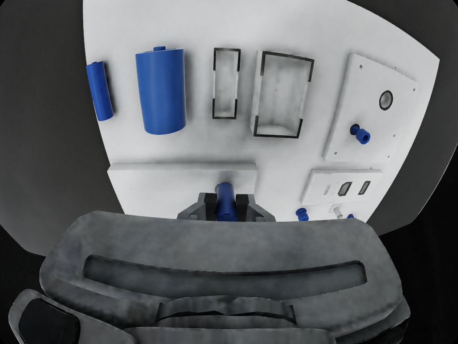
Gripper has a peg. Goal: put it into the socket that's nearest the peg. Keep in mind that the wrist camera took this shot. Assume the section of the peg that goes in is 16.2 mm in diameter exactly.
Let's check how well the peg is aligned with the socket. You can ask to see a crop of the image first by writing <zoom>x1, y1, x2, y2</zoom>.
<zoom>170, 150, 270, 250</zoom>
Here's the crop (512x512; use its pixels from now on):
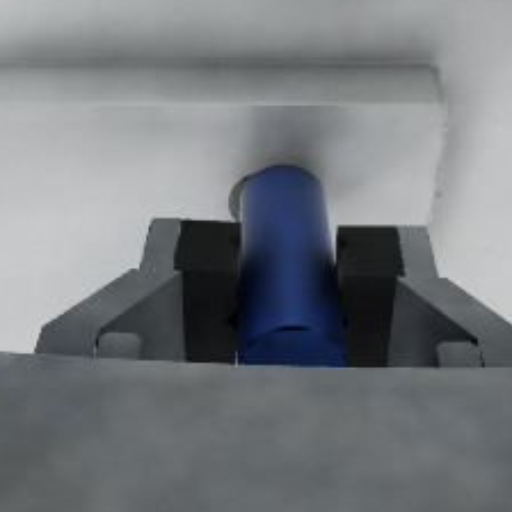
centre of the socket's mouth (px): [272, 203]
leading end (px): [283, 201]
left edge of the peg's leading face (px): [240, 203]
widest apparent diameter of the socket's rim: 86 px
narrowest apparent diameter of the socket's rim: 64 px
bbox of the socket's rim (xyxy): [229, 170, 315, 234]
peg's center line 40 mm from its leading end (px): [289, 331]
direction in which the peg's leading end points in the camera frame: [-0.04, -0.42, 0.91]
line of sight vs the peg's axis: 30°
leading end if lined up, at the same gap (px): [272, 217]
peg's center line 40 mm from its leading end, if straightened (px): [295, 371]
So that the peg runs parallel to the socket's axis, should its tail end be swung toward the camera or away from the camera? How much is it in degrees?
away, 13°
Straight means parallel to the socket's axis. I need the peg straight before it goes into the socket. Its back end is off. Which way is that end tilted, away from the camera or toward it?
Toward the camera.
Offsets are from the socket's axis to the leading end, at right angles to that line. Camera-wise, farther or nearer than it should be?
Nearer
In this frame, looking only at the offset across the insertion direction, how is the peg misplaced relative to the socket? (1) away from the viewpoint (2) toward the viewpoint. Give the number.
2
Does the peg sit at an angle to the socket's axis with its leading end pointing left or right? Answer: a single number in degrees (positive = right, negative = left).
1
